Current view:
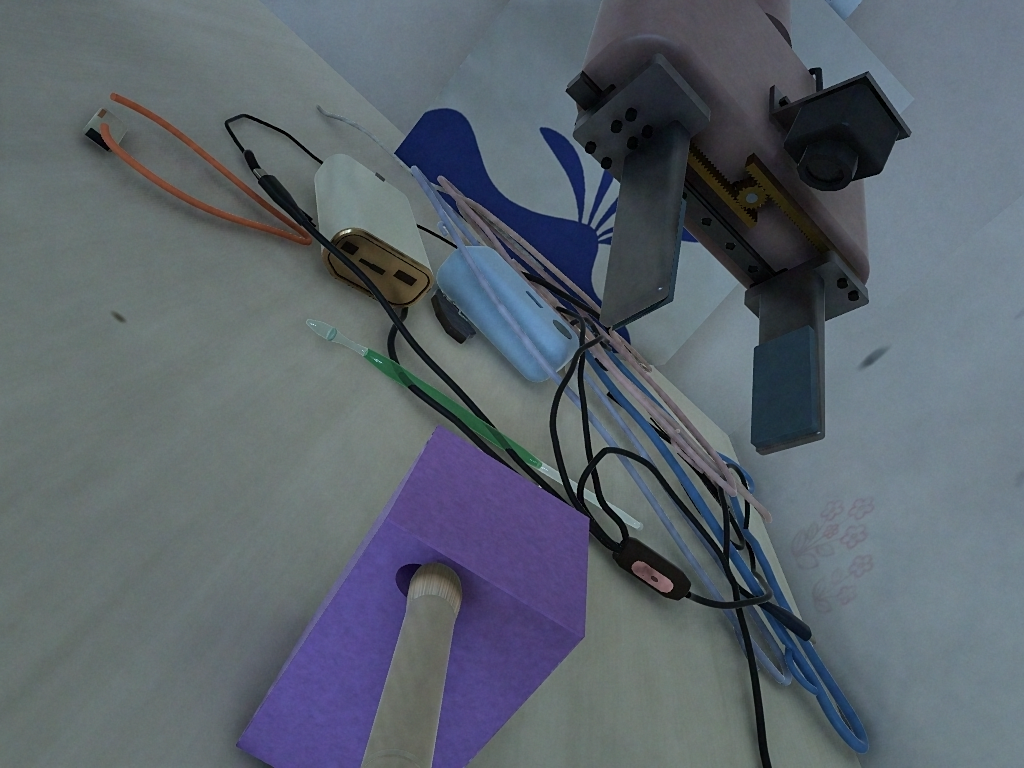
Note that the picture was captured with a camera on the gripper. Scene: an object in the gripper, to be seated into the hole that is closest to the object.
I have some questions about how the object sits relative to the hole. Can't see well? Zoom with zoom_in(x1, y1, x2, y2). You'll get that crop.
zoom_in(330, 490, 570, 730)
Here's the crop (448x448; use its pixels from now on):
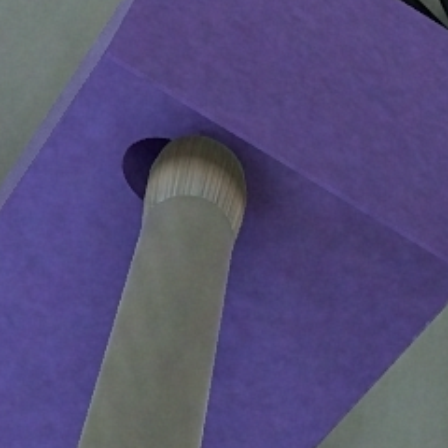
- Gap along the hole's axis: 1 mm
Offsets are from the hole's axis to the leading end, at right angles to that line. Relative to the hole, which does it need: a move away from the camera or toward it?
away
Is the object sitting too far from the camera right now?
No
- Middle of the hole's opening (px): [170, 177]
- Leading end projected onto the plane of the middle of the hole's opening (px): [206, 155]
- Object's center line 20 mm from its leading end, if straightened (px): [151, 304]
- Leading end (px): [204, 161]
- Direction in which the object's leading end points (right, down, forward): [0.01, -0.25, 0.97]
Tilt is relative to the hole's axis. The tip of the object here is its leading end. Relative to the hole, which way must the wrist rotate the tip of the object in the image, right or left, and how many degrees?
Right, 4 degrees
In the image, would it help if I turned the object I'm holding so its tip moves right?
Yes
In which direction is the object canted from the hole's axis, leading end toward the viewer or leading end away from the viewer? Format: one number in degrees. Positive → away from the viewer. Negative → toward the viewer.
9
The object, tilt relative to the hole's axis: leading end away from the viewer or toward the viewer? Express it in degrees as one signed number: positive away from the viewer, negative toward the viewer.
9
